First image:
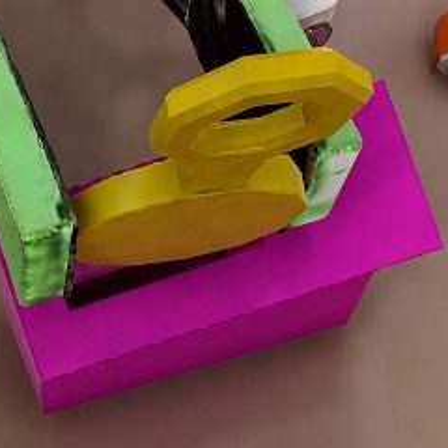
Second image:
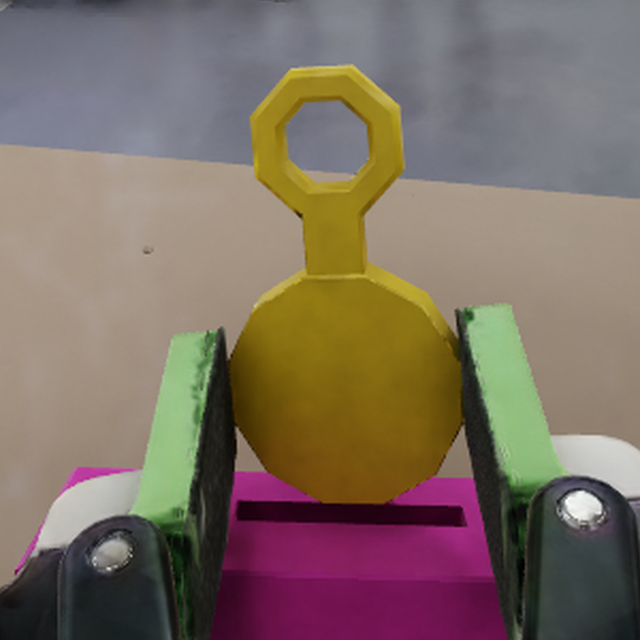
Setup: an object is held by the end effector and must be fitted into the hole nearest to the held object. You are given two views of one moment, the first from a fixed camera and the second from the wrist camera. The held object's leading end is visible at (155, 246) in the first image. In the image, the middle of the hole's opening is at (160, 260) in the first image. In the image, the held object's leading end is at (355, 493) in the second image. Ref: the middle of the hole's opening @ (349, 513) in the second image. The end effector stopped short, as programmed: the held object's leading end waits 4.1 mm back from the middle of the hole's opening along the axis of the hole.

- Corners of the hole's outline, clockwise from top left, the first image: (56, 275), (253, 208), (266, 244), (68, 311)
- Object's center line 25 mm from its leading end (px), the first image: (190, 199)
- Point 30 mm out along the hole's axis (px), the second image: (356, 322)
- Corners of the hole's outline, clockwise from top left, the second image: (236, 500), (462, 506), (468, 527), (232, 520)
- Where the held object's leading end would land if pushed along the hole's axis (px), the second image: (354, 520)
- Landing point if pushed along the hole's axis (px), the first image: (152, 249)
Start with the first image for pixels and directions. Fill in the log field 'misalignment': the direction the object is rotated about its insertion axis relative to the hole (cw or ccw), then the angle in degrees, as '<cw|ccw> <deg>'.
cw 11
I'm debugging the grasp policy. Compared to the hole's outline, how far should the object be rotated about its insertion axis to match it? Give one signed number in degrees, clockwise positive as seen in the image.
-11°
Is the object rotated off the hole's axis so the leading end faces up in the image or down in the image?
Down
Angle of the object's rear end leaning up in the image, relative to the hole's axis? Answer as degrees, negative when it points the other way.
+8
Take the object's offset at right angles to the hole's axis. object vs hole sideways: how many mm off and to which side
1 mm, left
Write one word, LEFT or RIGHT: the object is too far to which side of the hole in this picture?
LEFT
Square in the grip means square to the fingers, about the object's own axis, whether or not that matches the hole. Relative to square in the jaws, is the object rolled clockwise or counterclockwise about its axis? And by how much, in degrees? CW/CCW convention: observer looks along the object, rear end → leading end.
10° clockwise
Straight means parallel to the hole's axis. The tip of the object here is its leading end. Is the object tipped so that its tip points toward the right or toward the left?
Its tip points toward the left.
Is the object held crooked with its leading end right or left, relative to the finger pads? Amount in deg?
0°
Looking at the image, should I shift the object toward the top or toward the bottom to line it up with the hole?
Shift it toward the bottom of the image.
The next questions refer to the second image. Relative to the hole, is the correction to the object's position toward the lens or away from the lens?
Away from the lens
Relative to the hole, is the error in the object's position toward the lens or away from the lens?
Toward the lens
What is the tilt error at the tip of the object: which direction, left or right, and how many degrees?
Right, 7°
